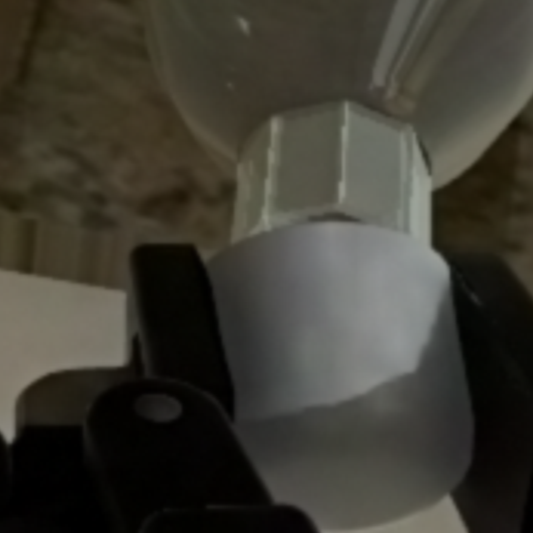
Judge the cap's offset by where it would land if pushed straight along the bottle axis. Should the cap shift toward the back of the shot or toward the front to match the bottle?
Toward the back

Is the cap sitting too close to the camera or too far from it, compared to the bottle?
Too close

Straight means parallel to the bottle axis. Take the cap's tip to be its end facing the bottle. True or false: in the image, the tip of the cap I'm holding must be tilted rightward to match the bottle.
True

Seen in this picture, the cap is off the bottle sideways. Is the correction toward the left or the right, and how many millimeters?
Toward the right, 1.1 mm

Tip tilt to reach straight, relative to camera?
9.2° away from the camera.
